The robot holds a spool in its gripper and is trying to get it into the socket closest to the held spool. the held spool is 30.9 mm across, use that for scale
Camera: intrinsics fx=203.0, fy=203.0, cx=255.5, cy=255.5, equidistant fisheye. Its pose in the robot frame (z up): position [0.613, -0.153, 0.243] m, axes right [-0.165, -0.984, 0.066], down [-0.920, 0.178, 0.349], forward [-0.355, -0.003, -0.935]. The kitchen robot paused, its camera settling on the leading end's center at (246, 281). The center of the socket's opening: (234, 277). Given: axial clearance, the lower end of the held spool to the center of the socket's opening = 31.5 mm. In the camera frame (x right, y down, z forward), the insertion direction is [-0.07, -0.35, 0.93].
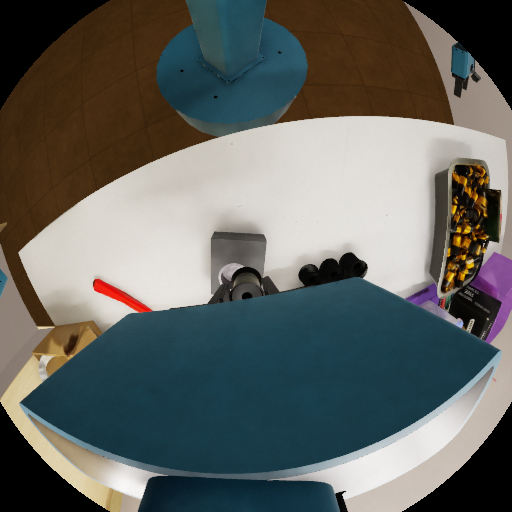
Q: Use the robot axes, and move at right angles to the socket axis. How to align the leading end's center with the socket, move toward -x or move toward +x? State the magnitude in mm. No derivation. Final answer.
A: -x, 9 mm
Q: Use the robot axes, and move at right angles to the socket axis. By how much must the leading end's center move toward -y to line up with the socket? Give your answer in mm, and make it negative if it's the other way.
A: -16
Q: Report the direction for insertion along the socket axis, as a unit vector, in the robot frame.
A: [0.00, 0.00, -1.00]
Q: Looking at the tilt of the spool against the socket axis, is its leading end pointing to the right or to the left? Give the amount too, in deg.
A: Right, 0.9°
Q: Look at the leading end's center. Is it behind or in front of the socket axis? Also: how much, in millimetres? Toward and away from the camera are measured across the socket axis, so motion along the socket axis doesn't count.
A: In front, 13 mm
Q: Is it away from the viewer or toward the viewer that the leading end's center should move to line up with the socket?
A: Away
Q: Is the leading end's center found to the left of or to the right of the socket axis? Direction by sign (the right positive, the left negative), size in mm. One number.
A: 13
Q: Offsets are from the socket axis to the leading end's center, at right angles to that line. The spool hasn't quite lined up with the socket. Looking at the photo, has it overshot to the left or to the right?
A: It has overshot to the right.
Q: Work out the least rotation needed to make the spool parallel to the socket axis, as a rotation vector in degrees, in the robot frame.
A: [1, -1, 0]
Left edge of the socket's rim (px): (220, 277)
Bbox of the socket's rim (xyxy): [220, 265, 247, 289]
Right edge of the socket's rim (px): (247, 278)
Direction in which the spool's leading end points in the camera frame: [-0.05, -0.33, 0.94]
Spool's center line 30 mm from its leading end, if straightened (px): (247, 296)
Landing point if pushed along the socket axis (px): (245, 268)
